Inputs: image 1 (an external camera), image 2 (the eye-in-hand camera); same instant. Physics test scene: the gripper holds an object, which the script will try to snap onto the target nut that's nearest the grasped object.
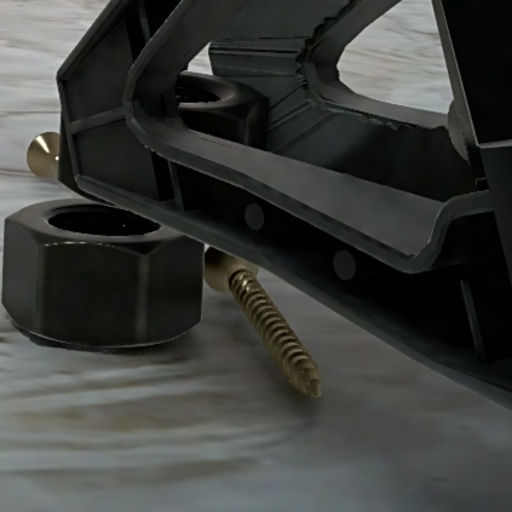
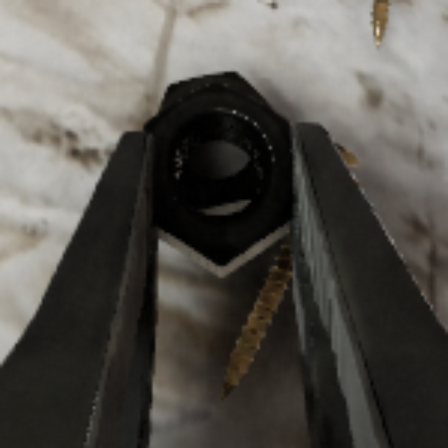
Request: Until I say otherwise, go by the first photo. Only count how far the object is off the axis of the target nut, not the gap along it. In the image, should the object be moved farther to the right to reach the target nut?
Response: No
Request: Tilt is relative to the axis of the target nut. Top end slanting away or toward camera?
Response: toward
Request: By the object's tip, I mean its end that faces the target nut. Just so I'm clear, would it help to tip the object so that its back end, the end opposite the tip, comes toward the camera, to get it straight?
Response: No
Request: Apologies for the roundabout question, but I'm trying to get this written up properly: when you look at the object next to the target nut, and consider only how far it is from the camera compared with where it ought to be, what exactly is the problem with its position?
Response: It's too close to the camera
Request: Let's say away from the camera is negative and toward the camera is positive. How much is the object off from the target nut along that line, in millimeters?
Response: +6.2 mm
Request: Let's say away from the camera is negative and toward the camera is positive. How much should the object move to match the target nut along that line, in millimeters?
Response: -6.2 mm
